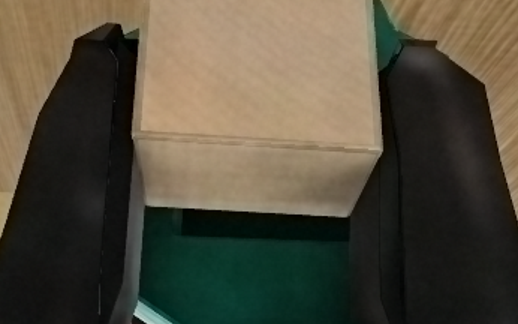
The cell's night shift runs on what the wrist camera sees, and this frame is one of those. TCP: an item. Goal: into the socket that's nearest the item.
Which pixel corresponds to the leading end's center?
(248, 117)
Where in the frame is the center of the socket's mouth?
(268, 149)
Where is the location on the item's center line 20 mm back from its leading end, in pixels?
(257, 63)
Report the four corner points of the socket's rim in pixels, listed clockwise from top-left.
(181, 66), (358, 70), (365, 242), (170, 235)
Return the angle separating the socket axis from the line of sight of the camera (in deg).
20°
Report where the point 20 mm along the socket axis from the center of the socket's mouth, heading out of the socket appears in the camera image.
(268, 105)
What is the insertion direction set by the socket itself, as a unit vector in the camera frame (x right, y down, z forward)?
[0.06, 0.52, 0.85]
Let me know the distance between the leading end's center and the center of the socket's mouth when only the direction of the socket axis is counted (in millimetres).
19.0 mm
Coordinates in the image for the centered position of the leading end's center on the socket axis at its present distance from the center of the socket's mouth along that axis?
(268, 107)
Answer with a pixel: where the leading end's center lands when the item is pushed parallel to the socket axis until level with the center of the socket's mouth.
(249, 158)
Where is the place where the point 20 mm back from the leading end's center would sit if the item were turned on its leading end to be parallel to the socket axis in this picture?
(246, 63)
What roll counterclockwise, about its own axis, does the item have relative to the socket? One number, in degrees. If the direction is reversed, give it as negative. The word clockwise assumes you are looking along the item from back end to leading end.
0
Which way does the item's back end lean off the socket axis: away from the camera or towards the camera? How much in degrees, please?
0°
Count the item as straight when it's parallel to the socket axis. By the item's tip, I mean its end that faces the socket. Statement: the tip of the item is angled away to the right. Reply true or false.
false
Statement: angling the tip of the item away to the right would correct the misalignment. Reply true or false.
true
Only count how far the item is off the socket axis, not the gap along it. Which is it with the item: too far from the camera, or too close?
Too close to the camera, 1.6 mm.
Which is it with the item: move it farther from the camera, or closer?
Move it farther from the camera, 1.6 mm.
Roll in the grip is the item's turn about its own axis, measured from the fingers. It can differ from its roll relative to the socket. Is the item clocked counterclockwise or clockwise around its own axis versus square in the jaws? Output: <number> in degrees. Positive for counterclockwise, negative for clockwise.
0
